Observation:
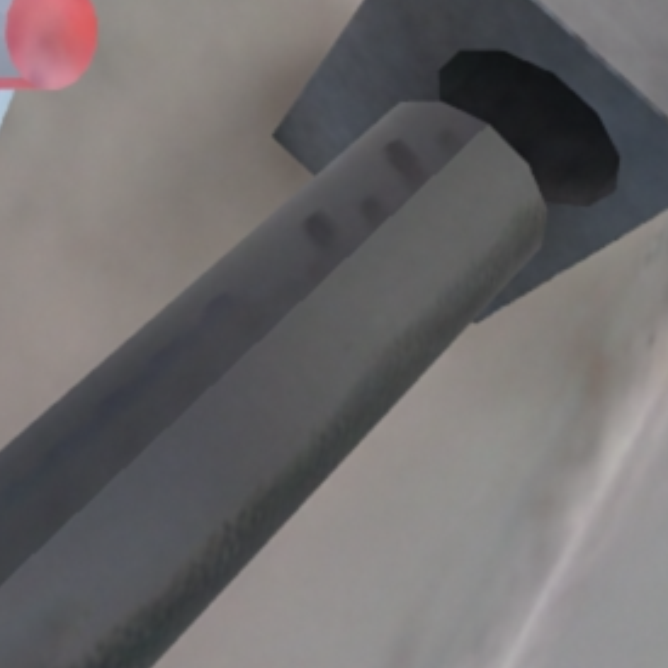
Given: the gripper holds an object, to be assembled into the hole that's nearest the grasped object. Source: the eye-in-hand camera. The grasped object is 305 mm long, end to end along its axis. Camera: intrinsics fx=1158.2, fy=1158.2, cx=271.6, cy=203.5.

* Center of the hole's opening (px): (525, 129)
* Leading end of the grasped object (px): (459, 182)
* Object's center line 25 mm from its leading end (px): (382, 258)
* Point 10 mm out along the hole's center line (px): (497, 162)
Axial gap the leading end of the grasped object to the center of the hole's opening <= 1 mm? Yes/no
No
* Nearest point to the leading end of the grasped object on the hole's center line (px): (477, 185)
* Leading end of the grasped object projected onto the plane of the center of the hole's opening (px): (506, 127)
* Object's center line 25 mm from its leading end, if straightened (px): (382, 270)
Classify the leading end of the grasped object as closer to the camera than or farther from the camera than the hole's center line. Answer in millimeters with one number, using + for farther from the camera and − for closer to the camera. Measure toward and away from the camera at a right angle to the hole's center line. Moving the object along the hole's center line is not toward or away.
3.1
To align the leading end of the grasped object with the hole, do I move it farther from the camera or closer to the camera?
Closer
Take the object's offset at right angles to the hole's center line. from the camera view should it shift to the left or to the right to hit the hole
to the right
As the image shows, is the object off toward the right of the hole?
No
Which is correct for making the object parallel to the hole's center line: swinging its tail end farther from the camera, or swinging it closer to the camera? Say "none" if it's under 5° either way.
Farther
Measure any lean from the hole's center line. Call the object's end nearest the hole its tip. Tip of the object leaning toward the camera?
No
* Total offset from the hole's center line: 4.3 mm
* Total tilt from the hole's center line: 8°
